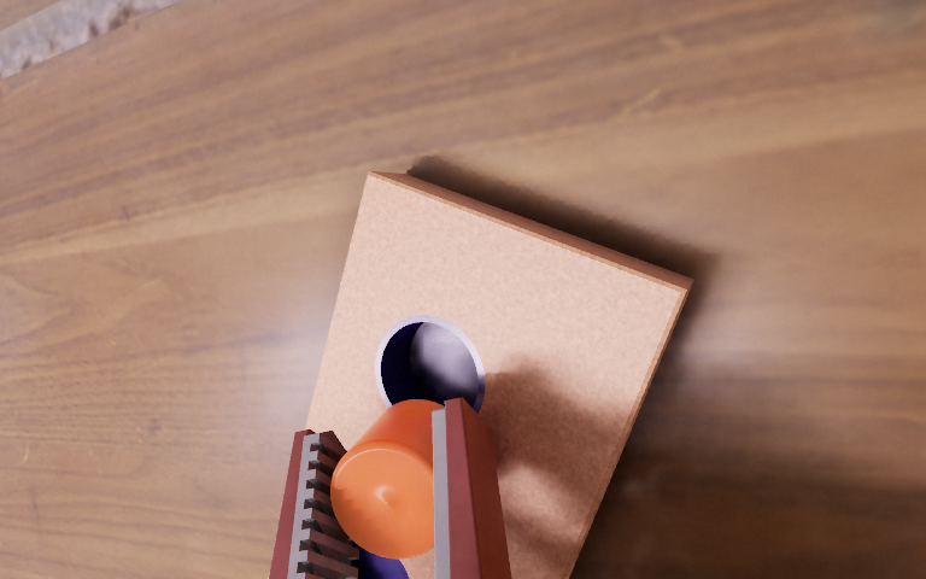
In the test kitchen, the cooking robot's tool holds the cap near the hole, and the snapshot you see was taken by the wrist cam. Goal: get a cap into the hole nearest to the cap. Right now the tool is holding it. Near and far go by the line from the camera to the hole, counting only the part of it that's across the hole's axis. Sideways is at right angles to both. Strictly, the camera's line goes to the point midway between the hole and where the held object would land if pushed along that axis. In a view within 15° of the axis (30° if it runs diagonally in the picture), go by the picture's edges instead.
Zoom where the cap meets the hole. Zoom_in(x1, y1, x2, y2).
zoom_in(240, 149, 670, 579)
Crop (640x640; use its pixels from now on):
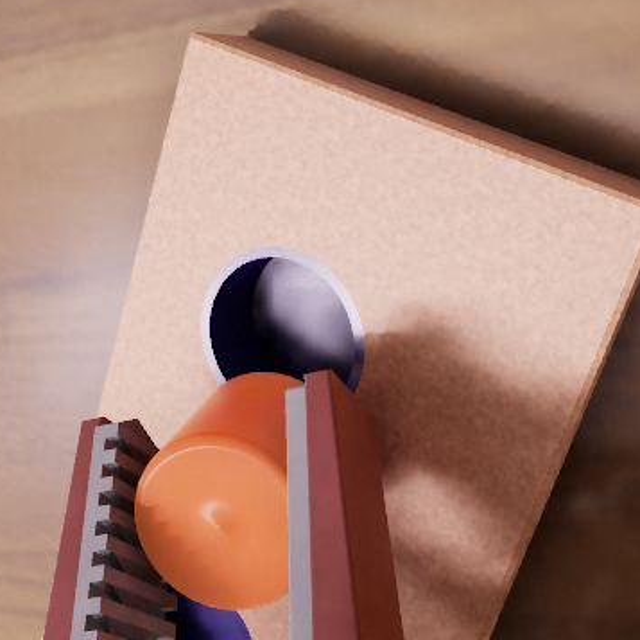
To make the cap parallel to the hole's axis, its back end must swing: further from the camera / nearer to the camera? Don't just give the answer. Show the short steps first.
Leading end at (271, 450)
20 mm back along its center line: (230, 510)
If it were straight, that would be at (203, 501)
The difference has a component of 16.9 px nearer to the camera
At about 5.37 px/mm, that's 16.9 / 5.37 = 3.1 mm
Its back end leans asin(3.1 / 20) = 9° that way, so its leading end points further from the camera
Answer: Further
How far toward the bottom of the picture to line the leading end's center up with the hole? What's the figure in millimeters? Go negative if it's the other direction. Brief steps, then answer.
Leading end at (271, 450), hole at (279, 338)
Gap along the axis ≈ 5.1 mm
Pushed straight in, it lands at (285, 439)
Its miss has a component of 88.1 px toward the bottom of the picture
Scale that way ≈ 5.96 px/mm
Offset = 88.1 / 5.96 = 14.8 mm
Answer: -14.8
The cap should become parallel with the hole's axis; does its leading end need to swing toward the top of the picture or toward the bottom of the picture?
Down
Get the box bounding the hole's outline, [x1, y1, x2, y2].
[209, 257, 354, 418]
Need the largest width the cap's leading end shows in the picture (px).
166
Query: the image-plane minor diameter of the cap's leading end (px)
146
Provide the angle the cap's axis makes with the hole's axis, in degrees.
13
